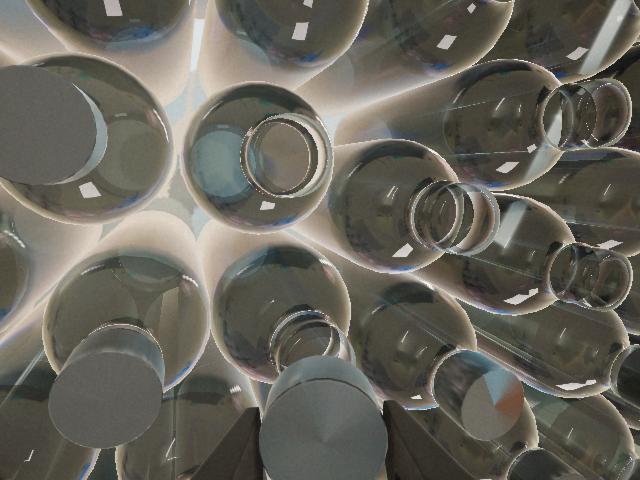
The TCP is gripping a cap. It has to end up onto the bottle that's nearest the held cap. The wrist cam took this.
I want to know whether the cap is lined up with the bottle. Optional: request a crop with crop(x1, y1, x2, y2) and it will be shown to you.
crop(170, 240, 410, 480)
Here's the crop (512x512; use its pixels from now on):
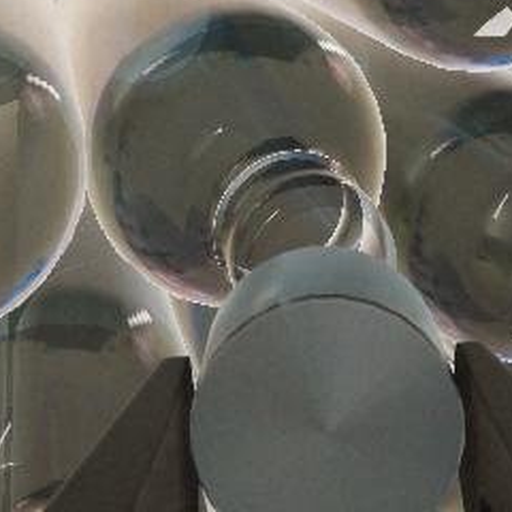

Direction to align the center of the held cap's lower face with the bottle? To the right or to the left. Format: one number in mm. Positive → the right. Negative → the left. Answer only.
8.9

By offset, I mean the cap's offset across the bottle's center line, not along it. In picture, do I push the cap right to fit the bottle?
Yes

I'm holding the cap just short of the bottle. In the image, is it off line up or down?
up

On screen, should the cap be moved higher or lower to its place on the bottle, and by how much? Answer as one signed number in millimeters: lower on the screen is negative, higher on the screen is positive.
-2.7 mm

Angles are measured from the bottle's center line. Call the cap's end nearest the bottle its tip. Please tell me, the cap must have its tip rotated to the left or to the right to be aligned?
To the left.

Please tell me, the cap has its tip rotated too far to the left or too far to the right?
Too far to the right.

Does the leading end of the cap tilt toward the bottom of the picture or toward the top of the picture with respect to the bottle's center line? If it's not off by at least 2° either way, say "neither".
Down

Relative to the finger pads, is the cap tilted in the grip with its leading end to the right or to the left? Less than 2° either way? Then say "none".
none

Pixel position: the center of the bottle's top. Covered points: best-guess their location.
(321, 270)

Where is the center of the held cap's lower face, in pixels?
(323, 362)

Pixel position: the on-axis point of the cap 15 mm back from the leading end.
(326, 424)

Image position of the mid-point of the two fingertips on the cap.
(325, 393)

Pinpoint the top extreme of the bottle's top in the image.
(321, 191)

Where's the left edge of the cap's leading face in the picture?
(205, 367)

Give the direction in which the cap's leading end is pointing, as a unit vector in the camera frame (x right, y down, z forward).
[-0.02, -0.04, 1.00]

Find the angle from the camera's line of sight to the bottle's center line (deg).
30°

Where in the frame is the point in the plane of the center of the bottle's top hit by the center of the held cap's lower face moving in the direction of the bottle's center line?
(264, 261)
